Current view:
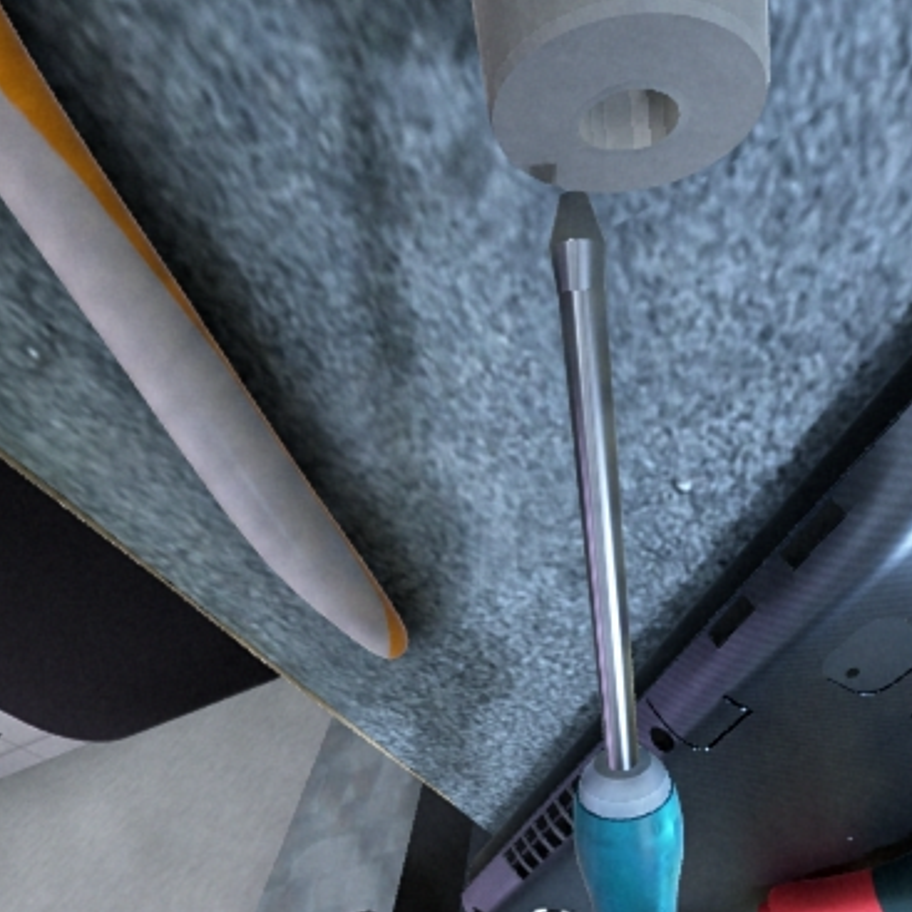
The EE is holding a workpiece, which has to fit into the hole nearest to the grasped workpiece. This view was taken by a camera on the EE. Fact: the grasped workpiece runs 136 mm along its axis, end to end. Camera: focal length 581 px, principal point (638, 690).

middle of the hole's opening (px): (629, 122)
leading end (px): (572, 193)
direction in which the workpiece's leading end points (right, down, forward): [-0.07, -0.87, -0.49]
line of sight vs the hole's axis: 64°
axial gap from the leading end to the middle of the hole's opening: 3 mm
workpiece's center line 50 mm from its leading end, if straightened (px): (641, 802)

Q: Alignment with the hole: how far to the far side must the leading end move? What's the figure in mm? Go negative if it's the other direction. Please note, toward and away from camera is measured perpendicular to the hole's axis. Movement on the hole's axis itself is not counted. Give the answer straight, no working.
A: -2

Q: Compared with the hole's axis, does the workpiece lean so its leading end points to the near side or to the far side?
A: near side

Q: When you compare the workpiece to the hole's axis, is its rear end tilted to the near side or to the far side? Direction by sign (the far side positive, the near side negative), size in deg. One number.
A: 11

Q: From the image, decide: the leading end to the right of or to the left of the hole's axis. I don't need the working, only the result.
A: left

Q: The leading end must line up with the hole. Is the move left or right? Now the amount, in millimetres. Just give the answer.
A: right, 4 mm

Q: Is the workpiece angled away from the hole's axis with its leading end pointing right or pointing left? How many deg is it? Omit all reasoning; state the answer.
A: right, 1°
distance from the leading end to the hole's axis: 5 mm
